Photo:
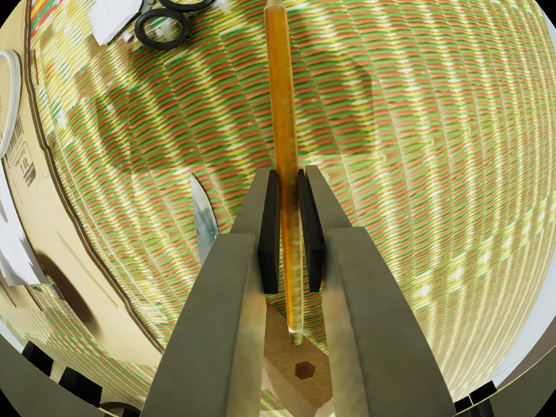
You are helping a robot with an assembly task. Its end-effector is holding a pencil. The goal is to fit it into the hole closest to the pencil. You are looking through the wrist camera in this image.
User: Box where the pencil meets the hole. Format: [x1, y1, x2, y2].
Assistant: [230, 297, 350, 417]
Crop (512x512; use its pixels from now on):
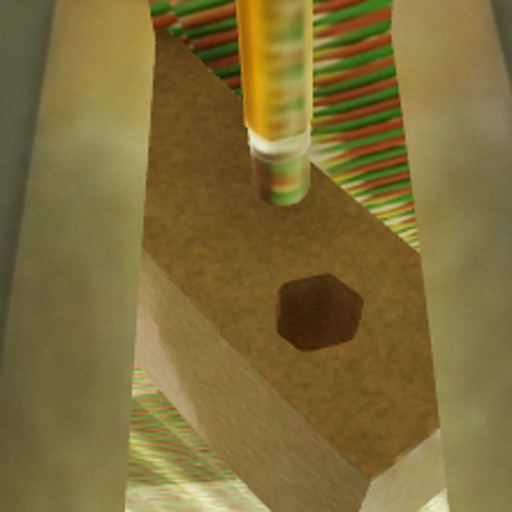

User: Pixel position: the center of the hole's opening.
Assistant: [316, 311]

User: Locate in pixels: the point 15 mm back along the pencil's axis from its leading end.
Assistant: [279, 112]

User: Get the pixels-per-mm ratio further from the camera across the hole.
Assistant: 5.9

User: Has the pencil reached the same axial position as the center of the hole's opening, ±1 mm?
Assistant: No

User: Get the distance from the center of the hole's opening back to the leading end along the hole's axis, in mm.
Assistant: 23.3

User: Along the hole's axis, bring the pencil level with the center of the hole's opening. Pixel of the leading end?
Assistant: [275, 282]

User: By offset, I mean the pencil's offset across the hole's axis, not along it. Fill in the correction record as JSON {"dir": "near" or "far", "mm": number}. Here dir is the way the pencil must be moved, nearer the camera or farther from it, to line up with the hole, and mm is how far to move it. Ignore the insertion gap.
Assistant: {"dir": "near", "mm": 4.6}

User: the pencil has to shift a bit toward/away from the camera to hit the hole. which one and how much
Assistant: toward, 4.6 mm

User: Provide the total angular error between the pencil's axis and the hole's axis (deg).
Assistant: 3
